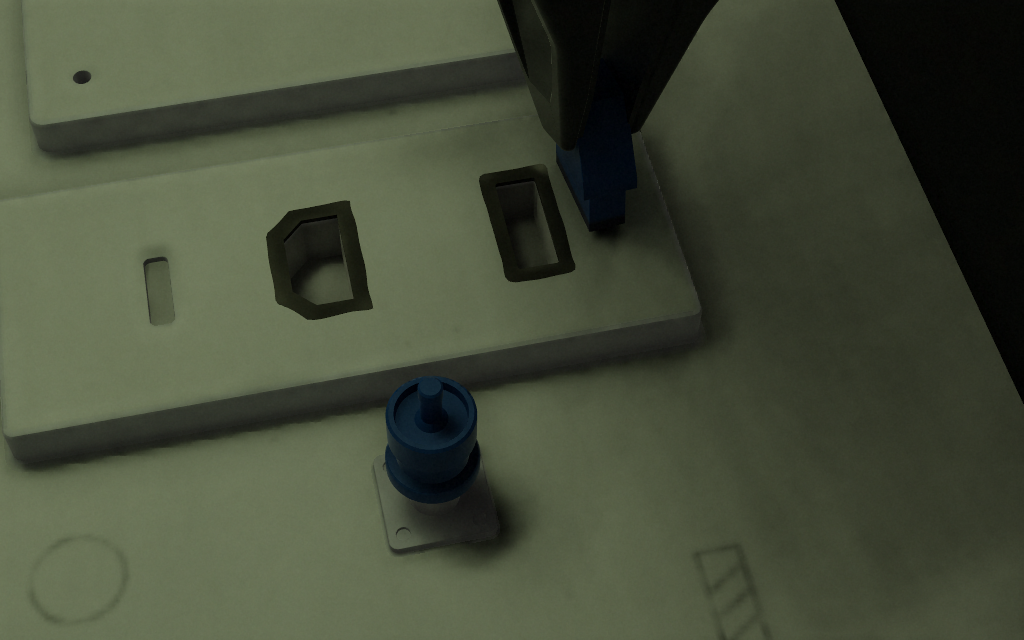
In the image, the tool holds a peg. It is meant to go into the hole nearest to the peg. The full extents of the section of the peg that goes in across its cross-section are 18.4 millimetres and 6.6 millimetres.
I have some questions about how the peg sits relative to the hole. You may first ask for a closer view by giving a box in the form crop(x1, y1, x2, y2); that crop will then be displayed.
crop(390, 20, 740, 370)
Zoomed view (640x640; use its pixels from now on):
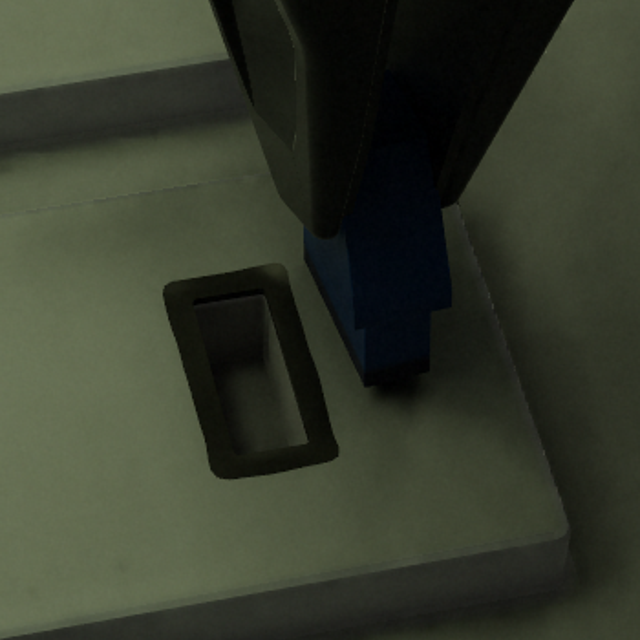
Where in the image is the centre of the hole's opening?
[250, 370]
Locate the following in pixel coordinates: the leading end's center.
[365, 314]
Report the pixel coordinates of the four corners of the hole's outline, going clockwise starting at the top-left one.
[190, 299], [265, 286], [311, 443], [234, 456]
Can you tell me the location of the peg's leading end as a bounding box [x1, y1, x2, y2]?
[303, 243, 430, 388]
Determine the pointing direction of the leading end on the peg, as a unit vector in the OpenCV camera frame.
[0.03, 0.64, 0.77]
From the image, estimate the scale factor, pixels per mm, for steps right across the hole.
10.4
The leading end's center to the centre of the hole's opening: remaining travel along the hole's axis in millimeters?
1.2 mm
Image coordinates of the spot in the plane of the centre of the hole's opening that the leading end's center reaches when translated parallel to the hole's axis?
[365, 321]
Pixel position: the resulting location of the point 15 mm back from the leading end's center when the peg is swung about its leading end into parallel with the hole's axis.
[374, 211]
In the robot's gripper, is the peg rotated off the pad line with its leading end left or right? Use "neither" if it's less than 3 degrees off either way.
neither
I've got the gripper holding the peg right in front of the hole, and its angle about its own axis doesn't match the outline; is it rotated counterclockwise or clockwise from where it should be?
It's rotated 5° counterclockwise from where it should be.
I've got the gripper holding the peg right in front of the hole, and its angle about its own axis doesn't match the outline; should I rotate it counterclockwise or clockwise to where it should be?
Rotate it 5° clockwise.
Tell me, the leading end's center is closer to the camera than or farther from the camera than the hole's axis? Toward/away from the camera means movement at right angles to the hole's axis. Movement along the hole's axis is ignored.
Farther
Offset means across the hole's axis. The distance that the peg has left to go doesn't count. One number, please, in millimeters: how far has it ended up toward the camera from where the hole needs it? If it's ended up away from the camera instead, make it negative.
-6.7 mm
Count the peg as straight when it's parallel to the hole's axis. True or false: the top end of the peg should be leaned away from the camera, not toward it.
False
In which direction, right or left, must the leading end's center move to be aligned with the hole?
Left
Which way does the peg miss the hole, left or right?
right
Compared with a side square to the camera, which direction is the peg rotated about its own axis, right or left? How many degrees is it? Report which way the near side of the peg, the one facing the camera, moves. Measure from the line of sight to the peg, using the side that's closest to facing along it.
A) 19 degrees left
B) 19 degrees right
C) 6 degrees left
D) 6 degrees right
B
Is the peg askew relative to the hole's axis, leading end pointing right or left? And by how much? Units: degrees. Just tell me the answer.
Right, 3 degrees
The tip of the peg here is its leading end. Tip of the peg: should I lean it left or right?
Left.
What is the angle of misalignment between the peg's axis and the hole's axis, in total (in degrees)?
6 degrees
